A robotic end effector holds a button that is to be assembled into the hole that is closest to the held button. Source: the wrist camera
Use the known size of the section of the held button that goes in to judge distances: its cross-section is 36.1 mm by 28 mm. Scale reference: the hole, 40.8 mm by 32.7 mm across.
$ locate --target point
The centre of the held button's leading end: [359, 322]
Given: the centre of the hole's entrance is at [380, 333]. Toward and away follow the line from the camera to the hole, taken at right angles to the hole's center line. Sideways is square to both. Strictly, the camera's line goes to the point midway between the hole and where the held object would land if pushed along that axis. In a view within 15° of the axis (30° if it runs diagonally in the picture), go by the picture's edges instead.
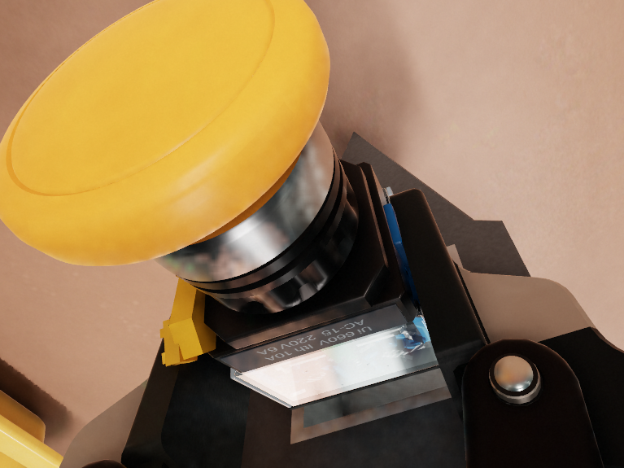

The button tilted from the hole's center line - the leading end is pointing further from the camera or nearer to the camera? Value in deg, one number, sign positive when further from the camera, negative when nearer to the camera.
15

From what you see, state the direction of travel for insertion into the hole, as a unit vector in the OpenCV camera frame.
[0.43, 0.75, 0.51]

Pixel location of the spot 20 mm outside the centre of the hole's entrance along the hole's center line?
[345, 283]

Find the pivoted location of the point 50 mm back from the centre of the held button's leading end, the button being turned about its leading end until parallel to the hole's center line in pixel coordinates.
[240, 161]

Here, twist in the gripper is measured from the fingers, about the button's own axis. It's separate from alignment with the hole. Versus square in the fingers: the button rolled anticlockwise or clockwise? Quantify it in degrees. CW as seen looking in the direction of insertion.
Clockwise, 1 degree

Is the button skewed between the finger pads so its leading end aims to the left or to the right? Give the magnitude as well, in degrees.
Right, 2 degrees

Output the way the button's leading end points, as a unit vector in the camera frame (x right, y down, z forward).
[0.33, 0.61, 0.72]

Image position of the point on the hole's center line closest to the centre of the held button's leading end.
[368, 315]

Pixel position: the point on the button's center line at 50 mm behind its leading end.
[257, 207]

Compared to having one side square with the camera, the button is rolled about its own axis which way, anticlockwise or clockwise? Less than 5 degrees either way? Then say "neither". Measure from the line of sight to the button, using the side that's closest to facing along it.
Clockwise

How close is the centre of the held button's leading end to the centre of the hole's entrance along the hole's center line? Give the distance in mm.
8 mm
